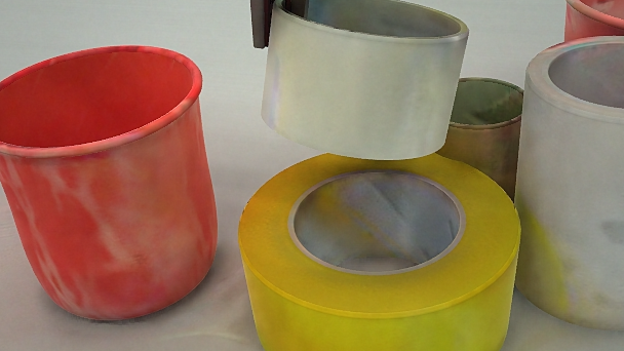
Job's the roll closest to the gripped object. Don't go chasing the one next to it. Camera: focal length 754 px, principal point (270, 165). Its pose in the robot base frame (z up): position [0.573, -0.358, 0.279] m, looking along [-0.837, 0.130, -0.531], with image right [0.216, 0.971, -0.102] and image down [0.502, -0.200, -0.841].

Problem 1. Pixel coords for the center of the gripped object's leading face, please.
(352, 122)

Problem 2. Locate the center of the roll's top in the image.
(375, 217)

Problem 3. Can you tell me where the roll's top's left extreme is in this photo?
(238, 221)

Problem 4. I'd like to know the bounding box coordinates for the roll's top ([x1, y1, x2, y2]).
[238, 145, 520, 315]

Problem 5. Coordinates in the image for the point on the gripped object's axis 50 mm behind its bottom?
(369, 21)

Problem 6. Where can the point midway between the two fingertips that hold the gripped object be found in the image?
(280, 36)

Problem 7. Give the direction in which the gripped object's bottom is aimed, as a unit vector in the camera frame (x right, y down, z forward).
[-0.11, 0.91, 0.40]

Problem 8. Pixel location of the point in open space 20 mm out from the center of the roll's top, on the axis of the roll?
(374, 183)

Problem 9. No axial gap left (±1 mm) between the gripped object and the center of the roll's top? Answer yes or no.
No

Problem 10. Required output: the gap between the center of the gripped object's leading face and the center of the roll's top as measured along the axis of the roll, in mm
38.3 mm

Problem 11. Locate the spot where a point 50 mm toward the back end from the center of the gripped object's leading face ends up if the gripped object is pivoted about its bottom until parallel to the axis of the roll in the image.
(347, 26)

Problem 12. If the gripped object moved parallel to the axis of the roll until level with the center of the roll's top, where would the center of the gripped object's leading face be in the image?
(355, 186)

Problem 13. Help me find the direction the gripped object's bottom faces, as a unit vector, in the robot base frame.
[0.10, -0.24, -0.97]

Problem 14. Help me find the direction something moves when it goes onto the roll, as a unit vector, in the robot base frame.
[0.00, 0.00, -1.00]

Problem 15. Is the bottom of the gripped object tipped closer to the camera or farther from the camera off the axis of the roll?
Closer

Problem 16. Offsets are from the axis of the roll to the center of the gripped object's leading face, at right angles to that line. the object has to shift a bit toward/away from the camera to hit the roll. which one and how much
toward, 26.9 mm

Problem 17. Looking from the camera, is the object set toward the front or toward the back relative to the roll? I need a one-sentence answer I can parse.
It is set toward the back.

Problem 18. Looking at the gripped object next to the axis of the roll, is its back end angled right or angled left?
Right

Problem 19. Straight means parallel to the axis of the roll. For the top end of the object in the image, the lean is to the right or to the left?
right

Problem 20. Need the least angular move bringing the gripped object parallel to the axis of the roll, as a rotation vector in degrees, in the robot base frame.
[14, 6, 0]
